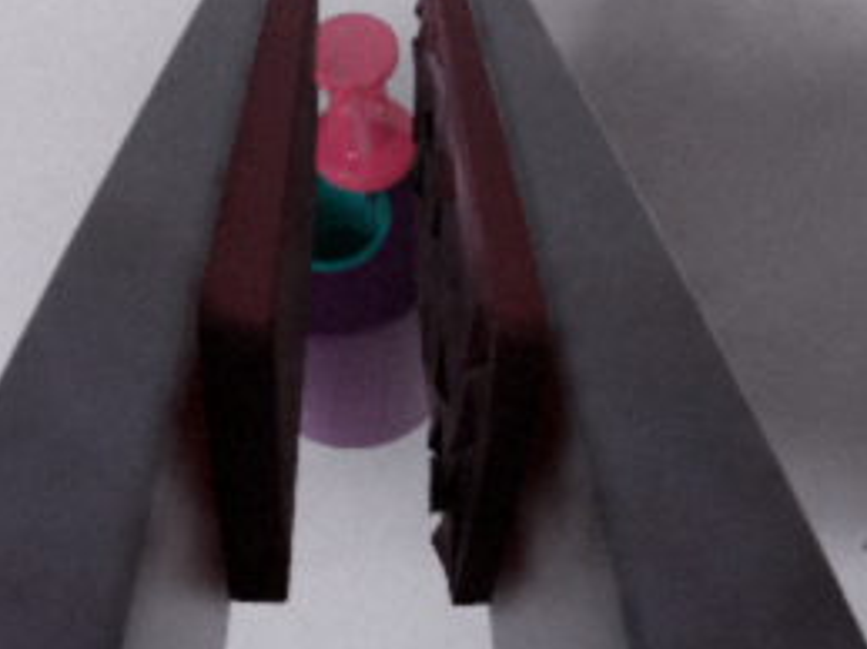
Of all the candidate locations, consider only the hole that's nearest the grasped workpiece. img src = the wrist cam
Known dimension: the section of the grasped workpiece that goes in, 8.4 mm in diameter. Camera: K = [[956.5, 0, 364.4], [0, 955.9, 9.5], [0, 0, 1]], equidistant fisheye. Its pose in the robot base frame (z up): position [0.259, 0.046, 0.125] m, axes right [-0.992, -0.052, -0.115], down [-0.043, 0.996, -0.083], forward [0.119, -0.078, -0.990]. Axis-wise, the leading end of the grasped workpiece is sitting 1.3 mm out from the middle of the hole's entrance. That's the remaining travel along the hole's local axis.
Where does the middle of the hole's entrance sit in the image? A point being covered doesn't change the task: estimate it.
(329, 217)
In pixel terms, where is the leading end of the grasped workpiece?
(373, 211)
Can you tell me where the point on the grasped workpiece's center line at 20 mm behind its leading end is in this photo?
(354, 76)
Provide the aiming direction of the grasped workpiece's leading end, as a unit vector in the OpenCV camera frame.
[0.08, 0.67, 0.73]
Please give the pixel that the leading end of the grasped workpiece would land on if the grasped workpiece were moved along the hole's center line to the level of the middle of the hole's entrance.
(374, 218)
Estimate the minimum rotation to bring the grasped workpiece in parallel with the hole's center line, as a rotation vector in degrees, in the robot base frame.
[0, -1, -1]
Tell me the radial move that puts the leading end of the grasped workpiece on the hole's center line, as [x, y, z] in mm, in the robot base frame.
[4.2, 0.2, 0.1]
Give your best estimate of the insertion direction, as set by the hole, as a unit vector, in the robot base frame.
[0.00, 0.61, -0.79]
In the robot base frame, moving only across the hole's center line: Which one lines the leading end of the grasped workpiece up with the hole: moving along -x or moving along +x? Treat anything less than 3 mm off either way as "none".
+x
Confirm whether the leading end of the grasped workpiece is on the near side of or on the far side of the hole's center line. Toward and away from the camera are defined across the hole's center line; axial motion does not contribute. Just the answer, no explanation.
near side
